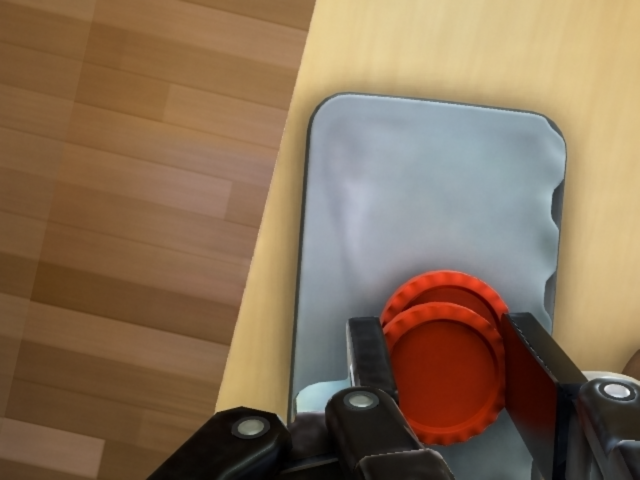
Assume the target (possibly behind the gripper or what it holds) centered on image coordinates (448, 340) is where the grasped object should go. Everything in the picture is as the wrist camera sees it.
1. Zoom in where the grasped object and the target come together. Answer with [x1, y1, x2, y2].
[260, 130, 610, 480]
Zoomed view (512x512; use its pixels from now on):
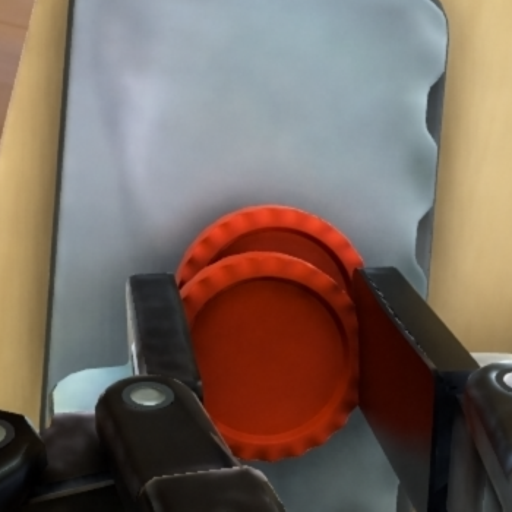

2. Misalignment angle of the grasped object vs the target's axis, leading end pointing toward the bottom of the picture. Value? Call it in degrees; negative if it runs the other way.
-1

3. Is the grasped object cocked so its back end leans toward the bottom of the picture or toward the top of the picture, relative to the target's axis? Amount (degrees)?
1 degree down

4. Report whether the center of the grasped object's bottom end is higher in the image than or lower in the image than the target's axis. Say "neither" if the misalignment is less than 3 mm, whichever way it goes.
Lower

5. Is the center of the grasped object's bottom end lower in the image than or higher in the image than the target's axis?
Lower

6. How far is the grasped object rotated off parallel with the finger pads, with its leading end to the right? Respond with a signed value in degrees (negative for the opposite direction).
0

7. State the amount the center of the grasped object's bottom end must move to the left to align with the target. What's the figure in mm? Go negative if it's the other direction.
-3.0
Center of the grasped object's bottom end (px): x=258, y=350
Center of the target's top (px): x=275, y=307
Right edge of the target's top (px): x=374, y=307
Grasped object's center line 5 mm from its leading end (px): x=264, y=358
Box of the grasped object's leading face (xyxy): [158, 251, 358, 449]
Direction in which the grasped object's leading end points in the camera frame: [-0.02, -0.06, 1.00]
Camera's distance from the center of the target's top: 17.8 cm
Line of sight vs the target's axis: 15 degrees
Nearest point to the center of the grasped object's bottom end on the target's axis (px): x=278, y=310
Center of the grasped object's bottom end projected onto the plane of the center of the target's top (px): x=256, y=347
